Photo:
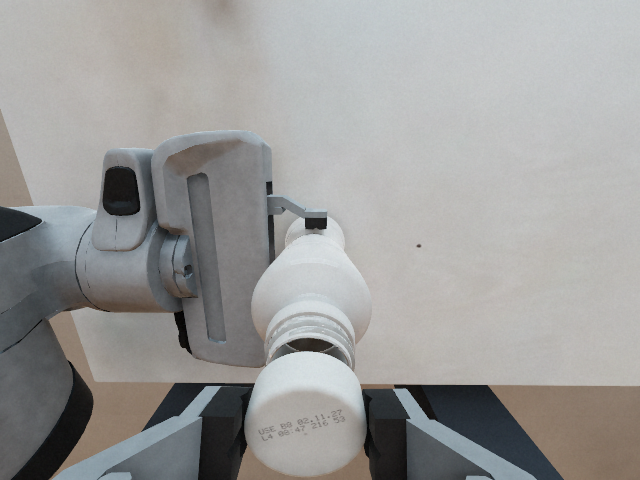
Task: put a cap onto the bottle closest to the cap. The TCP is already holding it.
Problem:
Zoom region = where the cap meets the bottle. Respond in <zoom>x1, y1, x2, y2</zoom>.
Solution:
<zoom>210, 290, 370, 450</zoom>
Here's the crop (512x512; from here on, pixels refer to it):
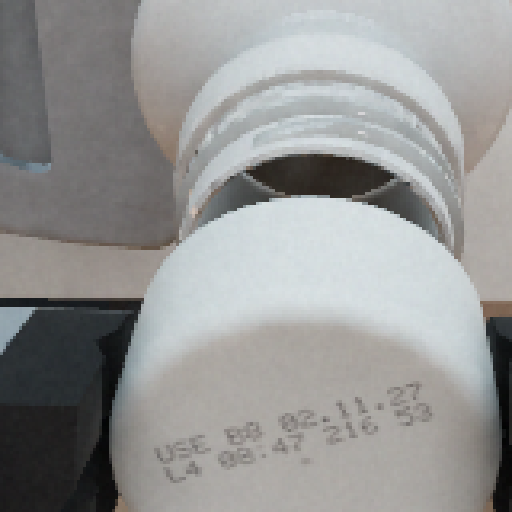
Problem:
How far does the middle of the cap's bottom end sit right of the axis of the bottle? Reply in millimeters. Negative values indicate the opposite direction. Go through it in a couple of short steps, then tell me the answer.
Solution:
Leading end at (312, 339), bottle at (316, 261)
Gap along the axis ≈ 6.4 mm
Pushed straight on, it lands at (314, 288)
Its miss has a component of 0.8 px left
Scale that way ≈ 8.33 px/mm
Offset = 0.8 / 8.33 = 0.1 mm
Answer: -0.1
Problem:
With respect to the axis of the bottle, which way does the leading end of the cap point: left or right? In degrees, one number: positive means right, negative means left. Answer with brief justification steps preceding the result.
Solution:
Leading end at (312, 339)
10 mm back along its center line: (307, 433)
If it were straight, that would be at (307, 436)
The difference has a component of 0.5 px left
At about 10.16 px/mm, that's 0.5 / 10.16 = 0.0 mm
Its back end leans asin(0.0 / 10) = 0° that way
Answer: 0
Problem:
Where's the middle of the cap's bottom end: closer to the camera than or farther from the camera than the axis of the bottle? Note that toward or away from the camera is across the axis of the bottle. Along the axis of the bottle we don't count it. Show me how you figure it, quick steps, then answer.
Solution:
Leading end at (312, 339), bottle at (316, 261)
Gap along the axis ≈ 6.4 mm
Pushed straight on, it lands at (314, 288)
Its miss has a component of 27.4 px farther from the camera
Scale that way ≈ 6.58 px/mm
Offset = 27.4 / 6.58 = 4.2 mm
Answer: farther
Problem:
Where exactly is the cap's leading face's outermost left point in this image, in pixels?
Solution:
(139, 333)
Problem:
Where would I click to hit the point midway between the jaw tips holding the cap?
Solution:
(310, 375)
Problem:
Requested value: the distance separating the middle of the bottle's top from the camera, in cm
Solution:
9.8 cm
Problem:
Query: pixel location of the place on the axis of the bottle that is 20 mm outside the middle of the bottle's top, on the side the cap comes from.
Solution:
(308, 445)
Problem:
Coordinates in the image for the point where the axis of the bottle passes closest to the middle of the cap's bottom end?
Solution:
(314, 310)
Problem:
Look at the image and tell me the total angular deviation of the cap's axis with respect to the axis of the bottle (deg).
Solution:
2 deg
